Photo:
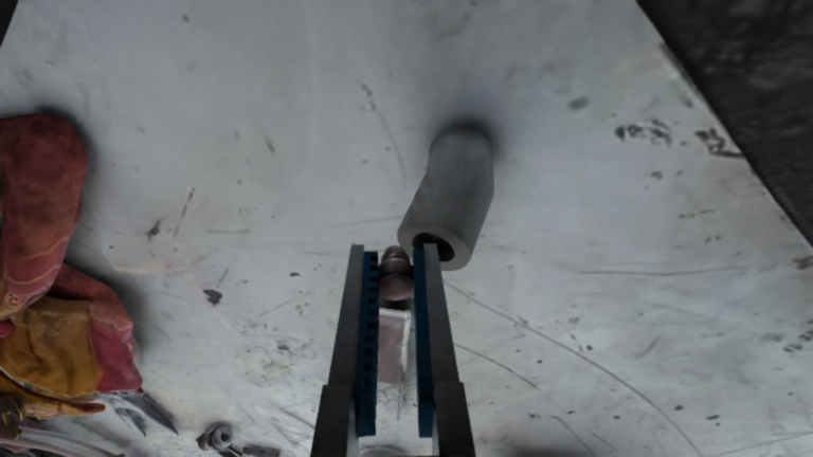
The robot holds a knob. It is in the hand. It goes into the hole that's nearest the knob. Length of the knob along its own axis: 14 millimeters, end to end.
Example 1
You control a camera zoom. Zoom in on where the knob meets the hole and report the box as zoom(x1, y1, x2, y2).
zoom(310, 170, 470, 330)
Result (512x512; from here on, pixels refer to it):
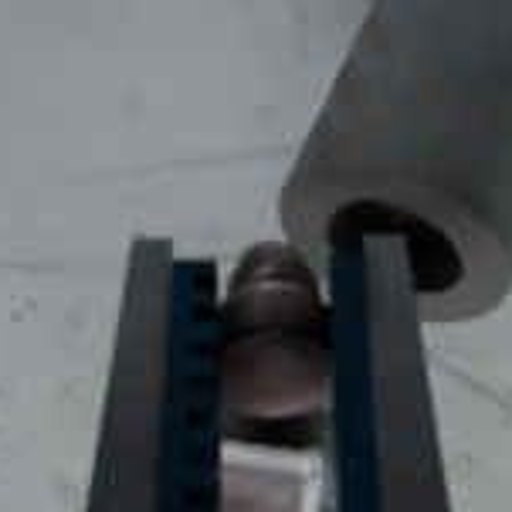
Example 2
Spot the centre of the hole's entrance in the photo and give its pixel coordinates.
(392, 248)
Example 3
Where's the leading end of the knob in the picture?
(272, 269)
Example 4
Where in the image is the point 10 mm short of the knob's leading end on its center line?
(272, 343)
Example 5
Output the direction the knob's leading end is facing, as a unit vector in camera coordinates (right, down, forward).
[-0.01, -0.62, 0.78]
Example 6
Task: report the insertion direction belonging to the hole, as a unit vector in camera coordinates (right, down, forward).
[0.35, -0.75, 0.56]
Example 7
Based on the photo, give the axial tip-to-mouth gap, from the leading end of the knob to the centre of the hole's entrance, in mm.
11 mm
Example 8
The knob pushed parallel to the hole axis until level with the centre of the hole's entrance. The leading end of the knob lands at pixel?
(314, 180)
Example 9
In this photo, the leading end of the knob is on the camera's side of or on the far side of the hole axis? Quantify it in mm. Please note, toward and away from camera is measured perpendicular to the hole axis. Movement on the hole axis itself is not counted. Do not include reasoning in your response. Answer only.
Camera's side, 5 mm
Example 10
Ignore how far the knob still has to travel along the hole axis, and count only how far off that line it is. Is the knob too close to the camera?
Yes.
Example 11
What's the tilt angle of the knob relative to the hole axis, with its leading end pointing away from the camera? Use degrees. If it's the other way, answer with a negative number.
20
